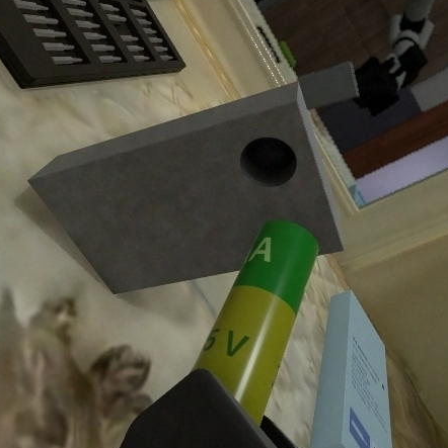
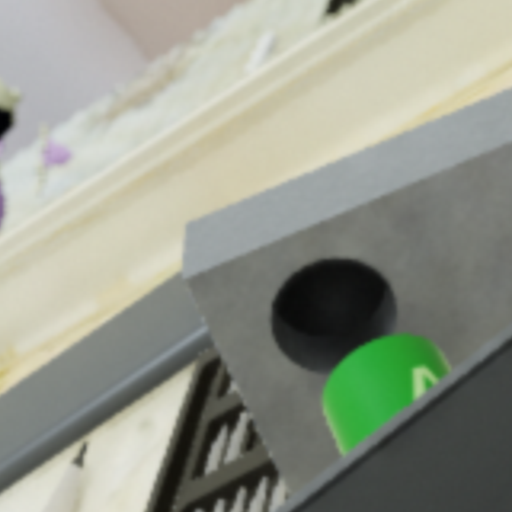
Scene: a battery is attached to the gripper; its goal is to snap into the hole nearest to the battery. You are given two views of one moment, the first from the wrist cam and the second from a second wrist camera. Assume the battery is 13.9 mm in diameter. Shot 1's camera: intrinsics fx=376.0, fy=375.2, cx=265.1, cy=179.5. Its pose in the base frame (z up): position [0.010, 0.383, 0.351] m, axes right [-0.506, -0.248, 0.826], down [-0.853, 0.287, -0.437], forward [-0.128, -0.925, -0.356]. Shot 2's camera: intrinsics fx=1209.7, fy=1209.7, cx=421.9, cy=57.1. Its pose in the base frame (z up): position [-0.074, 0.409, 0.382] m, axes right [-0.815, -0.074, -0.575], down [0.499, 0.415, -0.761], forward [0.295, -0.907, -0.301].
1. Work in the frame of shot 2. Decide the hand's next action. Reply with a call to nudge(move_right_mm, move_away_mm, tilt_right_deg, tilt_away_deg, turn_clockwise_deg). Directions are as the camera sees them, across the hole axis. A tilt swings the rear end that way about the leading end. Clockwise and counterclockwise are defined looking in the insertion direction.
nudge(-3.7, 7.4, -10, -18, 0)
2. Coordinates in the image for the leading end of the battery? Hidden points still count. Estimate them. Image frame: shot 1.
(290, 236)
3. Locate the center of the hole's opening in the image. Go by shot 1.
(268, 163)
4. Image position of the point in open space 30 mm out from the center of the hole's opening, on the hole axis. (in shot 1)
(256, 226)
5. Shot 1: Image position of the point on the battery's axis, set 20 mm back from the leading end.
(258, 314)
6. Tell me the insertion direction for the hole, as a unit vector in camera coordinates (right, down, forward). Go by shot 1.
[0.09, -0.52, 0.85]
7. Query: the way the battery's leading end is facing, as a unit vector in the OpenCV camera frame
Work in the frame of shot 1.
[0.36, -0.66, 0.67]
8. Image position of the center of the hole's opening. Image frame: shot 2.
(334, 316)
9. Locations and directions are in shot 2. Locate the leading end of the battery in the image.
(379, 375)
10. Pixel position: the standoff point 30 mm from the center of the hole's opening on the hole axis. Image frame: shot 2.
(359, 443)
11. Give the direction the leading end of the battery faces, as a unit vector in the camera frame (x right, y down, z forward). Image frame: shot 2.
[-0.37, -0.48, 0.79]
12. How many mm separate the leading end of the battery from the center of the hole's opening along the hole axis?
29.8 mm
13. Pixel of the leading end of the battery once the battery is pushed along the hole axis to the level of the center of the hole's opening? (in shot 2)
(351, 260)
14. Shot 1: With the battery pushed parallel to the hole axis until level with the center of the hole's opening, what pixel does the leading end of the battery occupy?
(294, 171)
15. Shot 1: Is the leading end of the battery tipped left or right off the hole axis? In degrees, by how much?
14.4° right
